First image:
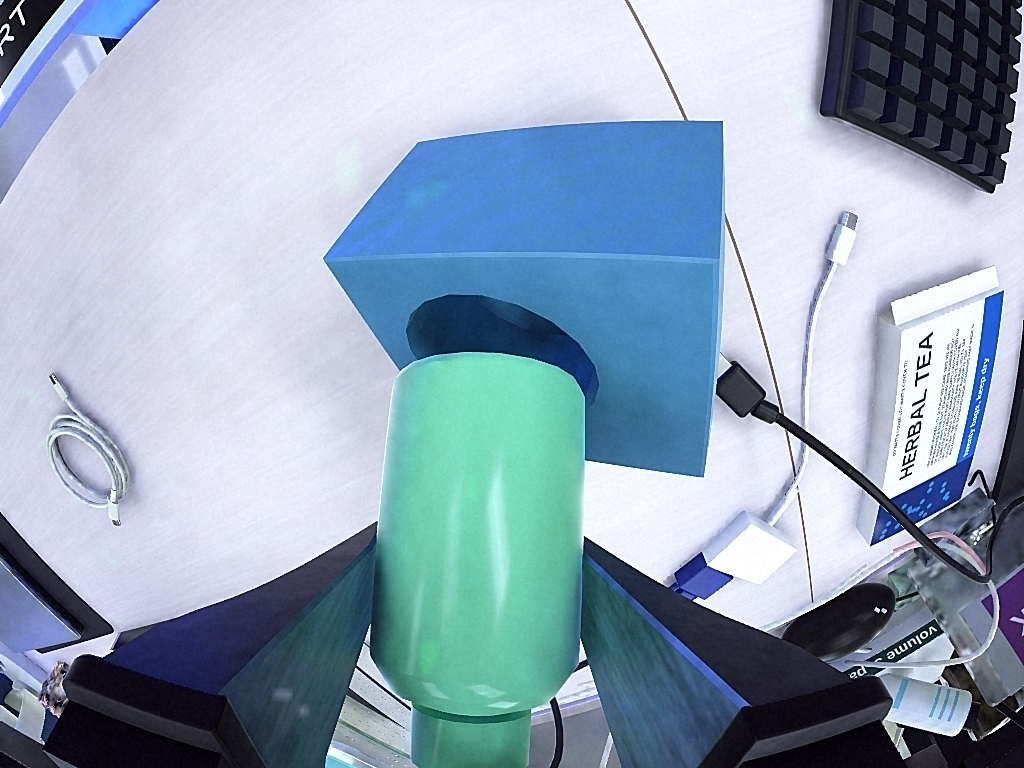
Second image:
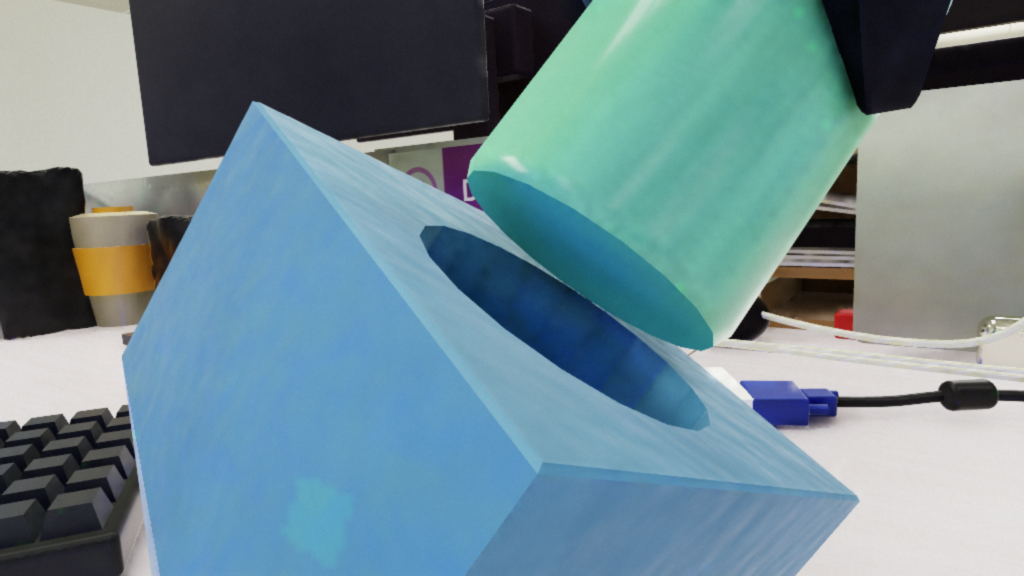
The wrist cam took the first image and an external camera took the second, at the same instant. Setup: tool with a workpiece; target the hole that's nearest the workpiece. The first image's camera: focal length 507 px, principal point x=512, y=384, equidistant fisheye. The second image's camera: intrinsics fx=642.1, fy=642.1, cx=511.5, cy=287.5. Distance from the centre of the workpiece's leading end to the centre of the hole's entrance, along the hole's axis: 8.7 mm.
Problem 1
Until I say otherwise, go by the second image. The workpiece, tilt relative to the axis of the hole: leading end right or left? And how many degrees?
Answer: 1.3° left
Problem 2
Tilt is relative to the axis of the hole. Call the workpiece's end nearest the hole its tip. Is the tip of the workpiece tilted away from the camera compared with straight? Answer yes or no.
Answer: no
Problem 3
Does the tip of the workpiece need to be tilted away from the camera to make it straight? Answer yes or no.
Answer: yes
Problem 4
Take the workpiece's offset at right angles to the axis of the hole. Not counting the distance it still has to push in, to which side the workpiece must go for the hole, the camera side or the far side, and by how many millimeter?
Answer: To the far side, 1.2 mm.
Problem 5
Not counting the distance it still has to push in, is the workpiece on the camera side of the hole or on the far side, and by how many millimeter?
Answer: On the camera side, 1.2 mm.
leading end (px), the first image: x=488, y=388
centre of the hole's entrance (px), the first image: x=499, y=366
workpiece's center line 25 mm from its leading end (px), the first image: x=482, y=488
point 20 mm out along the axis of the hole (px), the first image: x=472, y=431
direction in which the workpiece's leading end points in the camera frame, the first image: [0.04, -0.94, 0.34]
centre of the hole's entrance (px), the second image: x=566, y=317
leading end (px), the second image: x=584, y=265
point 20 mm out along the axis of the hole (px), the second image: x=639, y=211
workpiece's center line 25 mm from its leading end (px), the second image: x=673, y=140
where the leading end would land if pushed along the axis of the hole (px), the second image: x=553, y=310
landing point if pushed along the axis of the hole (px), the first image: x=500, y=361
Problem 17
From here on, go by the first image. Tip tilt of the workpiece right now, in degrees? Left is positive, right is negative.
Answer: +17.8°
